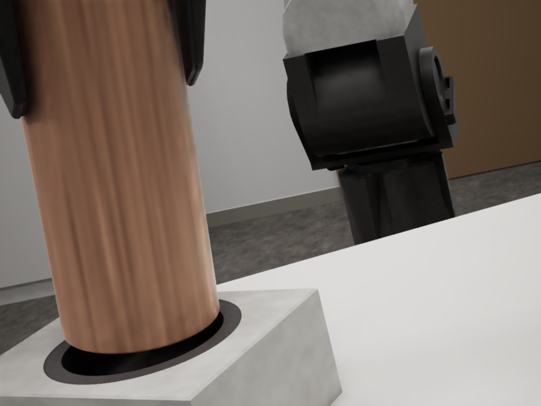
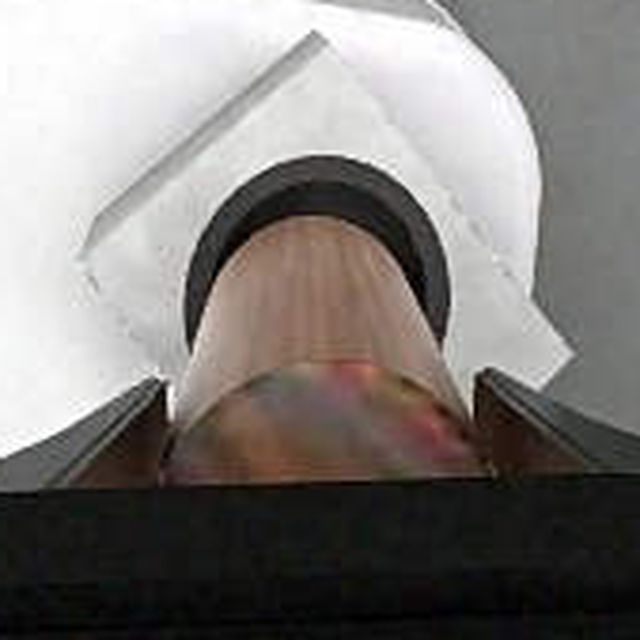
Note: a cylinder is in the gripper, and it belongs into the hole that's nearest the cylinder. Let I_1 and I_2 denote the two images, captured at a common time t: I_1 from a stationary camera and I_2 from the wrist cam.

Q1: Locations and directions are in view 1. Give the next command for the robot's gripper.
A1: Swing the cylinder's back end 5° left and 4° away from the camera, pivoting on its leading end. Shift the cylinder 1.1 mm left and 5.7 mm towards the camera. Then slide it straight in.
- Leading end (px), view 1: (141, 319)
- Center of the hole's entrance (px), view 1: (142, 338)
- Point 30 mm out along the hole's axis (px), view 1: (114, 236)
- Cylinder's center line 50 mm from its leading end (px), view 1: (112, 147)
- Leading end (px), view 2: (310, 334)
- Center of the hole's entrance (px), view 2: (319, 298)
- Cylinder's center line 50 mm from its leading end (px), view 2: (317, 428)
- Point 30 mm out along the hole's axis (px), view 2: (337, 358)
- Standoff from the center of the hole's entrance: 3.4 mm
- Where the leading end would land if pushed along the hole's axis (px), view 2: (309, 327)
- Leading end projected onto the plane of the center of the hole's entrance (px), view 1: (144, 330)
